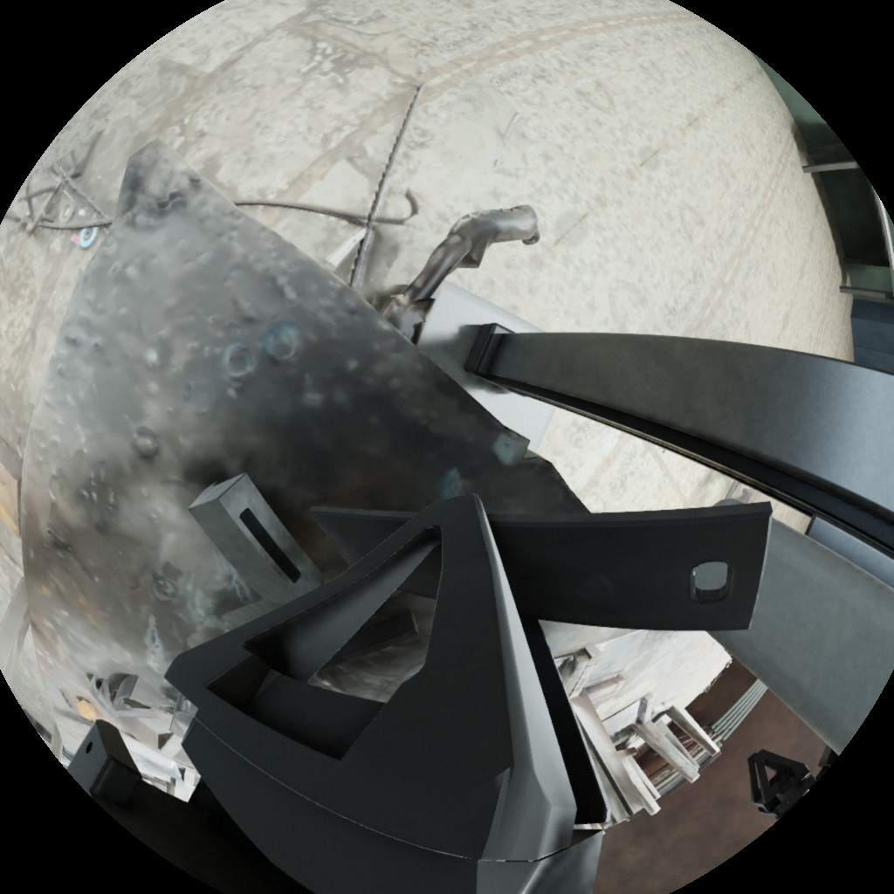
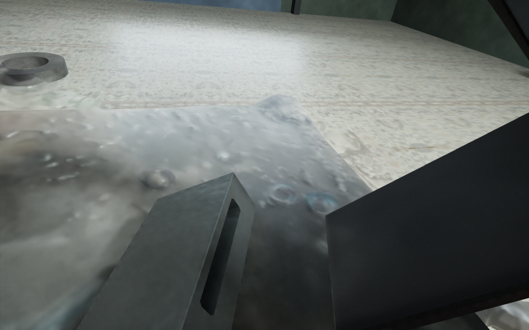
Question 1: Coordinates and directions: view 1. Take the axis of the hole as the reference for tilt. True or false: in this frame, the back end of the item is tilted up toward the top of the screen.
False
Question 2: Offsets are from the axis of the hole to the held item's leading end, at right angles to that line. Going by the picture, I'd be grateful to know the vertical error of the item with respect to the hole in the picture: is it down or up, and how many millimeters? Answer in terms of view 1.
Down, 1.6 mm
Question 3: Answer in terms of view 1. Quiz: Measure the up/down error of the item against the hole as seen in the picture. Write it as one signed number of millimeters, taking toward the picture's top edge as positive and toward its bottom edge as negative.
-1.6 mm
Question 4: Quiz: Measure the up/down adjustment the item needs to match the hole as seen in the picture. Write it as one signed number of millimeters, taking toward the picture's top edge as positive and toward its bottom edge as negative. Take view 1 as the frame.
+1.6 mm
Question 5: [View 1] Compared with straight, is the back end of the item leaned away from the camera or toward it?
Toward the camera
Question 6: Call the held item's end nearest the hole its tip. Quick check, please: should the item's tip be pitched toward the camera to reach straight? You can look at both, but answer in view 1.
Yes
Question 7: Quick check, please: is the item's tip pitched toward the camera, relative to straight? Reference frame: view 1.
No
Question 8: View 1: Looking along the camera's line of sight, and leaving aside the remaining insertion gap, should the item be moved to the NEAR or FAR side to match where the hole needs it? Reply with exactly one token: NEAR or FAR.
NEAR
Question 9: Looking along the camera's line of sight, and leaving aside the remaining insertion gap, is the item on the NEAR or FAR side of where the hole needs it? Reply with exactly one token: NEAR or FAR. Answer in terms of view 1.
FAR
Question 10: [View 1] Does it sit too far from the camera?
Yes.
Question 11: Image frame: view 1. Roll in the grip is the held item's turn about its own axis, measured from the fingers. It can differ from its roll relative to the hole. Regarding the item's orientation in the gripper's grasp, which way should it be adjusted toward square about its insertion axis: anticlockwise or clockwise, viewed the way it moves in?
Anticlockwise
